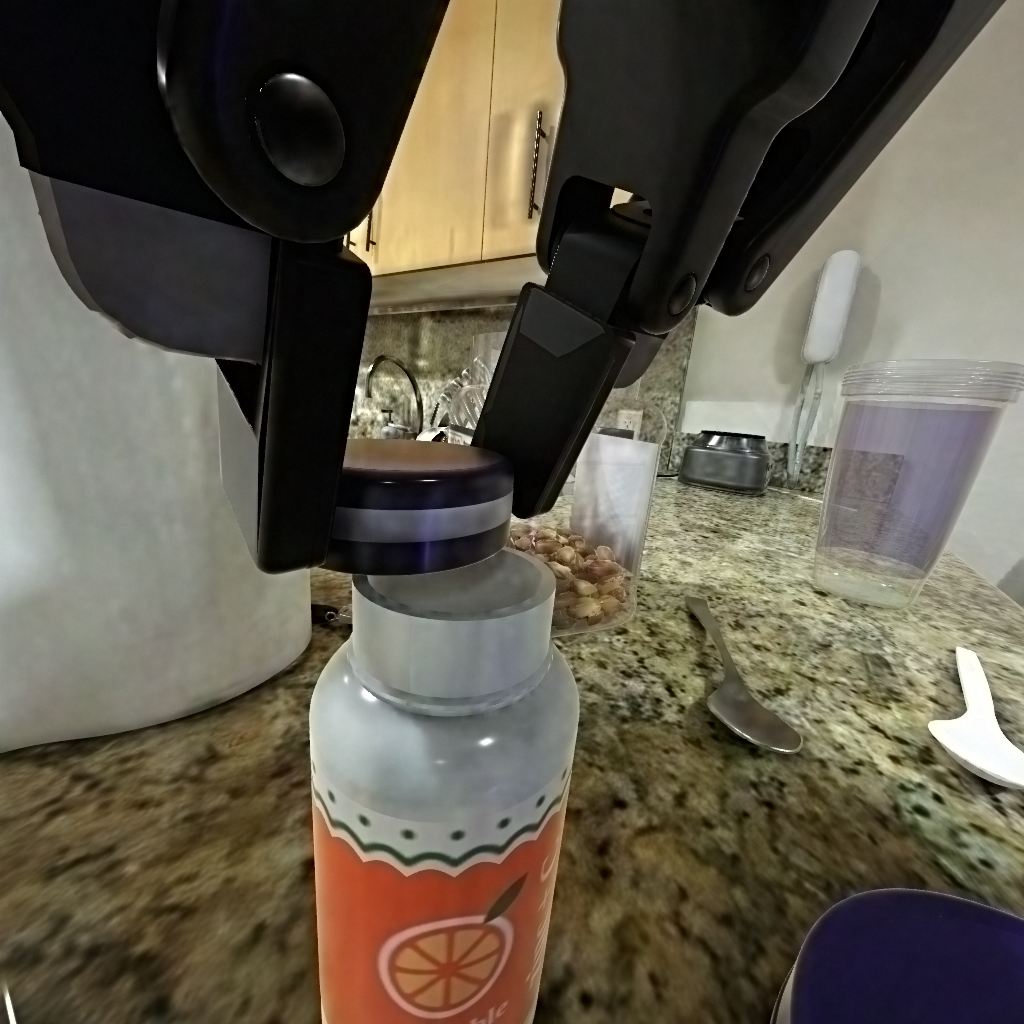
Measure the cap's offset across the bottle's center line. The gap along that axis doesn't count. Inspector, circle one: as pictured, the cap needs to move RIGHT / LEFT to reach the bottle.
Right
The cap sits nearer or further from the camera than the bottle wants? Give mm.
Further, 4.7 mm.
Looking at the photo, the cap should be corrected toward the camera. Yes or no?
Yes
